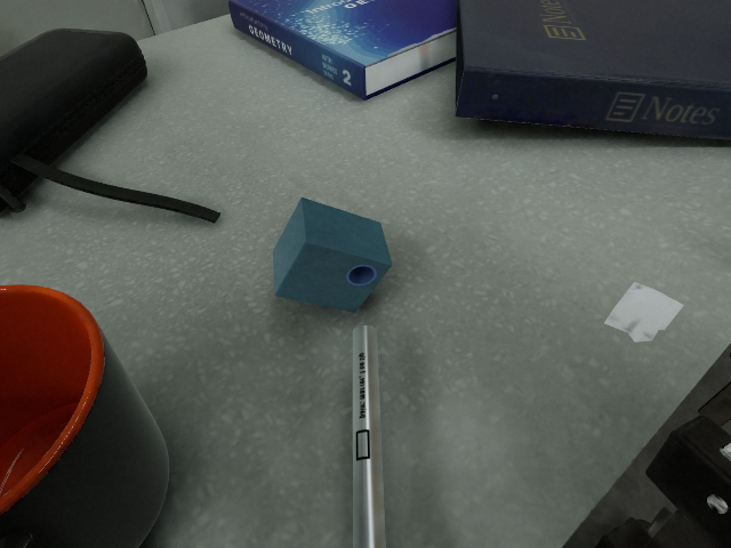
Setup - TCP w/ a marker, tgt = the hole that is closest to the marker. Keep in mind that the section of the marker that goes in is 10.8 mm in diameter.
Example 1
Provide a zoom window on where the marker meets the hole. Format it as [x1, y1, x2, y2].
[210, 240, 430, 460]
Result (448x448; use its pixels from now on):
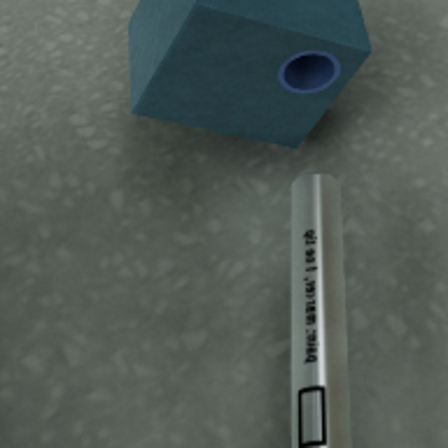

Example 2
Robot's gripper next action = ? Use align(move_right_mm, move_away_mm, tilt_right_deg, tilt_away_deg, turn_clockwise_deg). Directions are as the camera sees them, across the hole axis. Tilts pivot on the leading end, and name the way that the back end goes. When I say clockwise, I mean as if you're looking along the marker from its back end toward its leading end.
align(3.7, 0.5, 8, 0, 0)

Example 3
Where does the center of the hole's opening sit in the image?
(309, 72)

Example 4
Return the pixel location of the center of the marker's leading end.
(315, 184)

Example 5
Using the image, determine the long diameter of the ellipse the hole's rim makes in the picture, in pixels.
52 px

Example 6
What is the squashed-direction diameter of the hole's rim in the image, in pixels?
35 px

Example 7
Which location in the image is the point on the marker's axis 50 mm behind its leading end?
(321, 409)

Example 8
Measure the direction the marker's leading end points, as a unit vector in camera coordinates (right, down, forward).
[-0.02, -0.75, 0.67]

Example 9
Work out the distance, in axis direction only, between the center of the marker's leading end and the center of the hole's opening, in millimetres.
33 mm

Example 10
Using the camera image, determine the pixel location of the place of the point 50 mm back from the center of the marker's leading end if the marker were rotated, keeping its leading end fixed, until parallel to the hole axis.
(358, 404)

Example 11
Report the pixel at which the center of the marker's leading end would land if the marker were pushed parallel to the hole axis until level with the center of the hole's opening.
(294, 74)

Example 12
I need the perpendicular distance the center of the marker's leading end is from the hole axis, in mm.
4 mm
